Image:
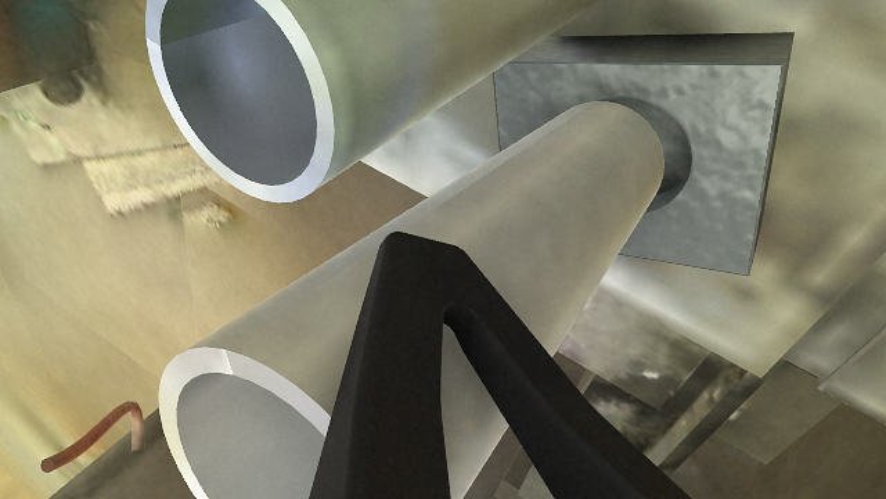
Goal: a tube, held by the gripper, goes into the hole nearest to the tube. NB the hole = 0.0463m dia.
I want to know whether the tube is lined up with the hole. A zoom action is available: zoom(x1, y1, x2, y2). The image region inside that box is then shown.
zoom(420, 20, 840, 440)
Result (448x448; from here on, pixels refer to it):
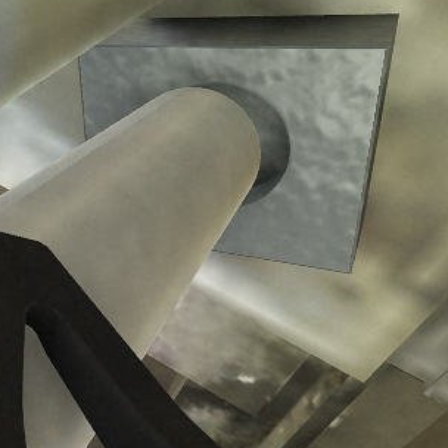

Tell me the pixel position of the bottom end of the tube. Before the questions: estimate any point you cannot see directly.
x=190, y=154

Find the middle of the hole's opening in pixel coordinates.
x=217, y=147

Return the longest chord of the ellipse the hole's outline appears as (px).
138

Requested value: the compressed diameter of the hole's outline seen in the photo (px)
125

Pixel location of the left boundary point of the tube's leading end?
x=128, y=140

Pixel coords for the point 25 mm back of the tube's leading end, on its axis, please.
x=168, y=176

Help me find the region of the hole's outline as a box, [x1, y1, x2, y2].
[153, 81, 290, 208]

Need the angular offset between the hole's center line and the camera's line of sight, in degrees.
27

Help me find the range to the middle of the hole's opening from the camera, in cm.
22.5 cm

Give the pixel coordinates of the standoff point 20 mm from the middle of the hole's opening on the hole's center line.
x=200, y=172

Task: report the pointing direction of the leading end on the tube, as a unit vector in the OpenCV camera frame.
[0.49, -0.39, 0.78]

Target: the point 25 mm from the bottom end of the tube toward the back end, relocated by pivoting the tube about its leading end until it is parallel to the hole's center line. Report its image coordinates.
x=165, y=186

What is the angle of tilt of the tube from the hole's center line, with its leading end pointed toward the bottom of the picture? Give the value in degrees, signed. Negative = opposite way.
8

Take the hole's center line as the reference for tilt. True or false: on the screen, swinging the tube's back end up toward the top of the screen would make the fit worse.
True

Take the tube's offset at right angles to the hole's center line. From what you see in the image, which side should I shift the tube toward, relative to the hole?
The right

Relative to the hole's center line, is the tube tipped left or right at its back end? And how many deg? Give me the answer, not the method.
0°

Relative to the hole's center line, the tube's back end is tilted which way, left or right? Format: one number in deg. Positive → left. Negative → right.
0
